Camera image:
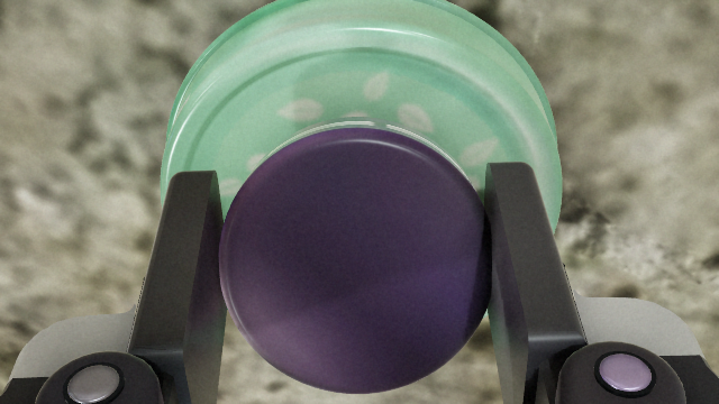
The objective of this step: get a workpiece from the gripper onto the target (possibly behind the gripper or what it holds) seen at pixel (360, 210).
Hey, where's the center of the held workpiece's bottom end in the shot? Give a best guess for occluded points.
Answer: [358, 242]
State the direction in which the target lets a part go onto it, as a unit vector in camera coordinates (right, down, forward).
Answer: [0.01, -0.58, 0.82]
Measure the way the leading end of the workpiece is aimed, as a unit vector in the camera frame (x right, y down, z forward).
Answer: [0.01, -0.22, 0.97]
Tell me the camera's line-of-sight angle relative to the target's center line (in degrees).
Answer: 35.7
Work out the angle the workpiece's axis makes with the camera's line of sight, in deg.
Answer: 15.7
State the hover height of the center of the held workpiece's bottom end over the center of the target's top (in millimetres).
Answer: 12.6
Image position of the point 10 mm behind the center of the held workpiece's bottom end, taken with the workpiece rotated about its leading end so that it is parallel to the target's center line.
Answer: [357, 284]
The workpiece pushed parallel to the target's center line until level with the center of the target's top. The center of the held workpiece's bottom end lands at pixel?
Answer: [358, 196]
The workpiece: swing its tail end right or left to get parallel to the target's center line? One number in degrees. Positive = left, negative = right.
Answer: -0.6
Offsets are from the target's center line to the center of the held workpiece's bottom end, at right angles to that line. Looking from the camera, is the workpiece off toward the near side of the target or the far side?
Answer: Near side
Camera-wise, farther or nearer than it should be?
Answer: Nearer
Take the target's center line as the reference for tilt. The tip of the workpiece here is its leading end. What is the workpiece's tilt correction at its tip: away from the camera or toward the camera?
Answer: The tip needs 22.2° toward the camera.
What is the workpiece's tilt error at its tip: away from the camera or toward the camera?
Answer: The tip is off by 22.2° away from the camera.
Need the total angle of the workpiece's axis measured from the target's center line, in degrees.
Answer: 22.2
